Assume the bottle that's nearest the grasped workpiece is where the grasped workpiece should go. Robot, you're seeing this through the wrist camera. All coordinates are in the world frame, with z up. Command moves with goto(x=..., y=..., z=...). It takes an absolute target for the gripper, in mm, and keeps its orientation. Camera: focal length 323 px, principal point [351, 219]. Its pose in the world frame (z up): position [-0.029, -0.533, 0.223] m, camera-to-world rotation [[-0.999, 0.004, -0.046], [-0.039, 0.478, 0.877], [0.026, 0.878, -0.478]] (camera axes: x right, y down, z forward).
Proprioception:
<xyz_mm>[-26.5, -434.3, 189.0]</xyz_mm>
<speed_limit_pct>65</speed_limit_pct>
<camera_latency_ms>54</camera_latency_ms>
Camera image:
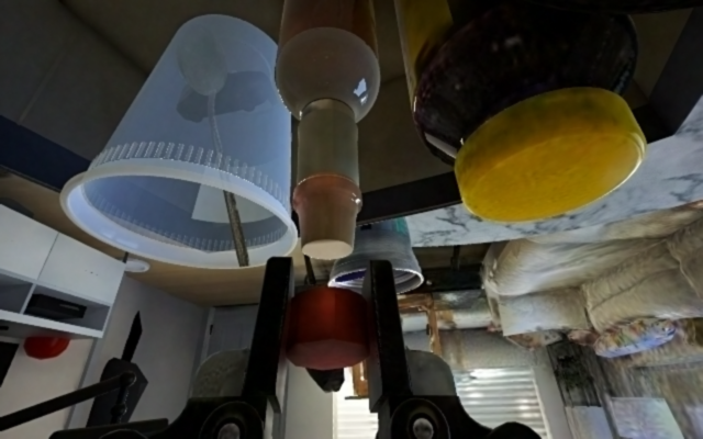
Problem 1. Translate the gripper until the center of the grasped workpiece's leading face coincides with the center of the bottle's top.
goto(x=-26.1, y=-429.6, z=168.1)
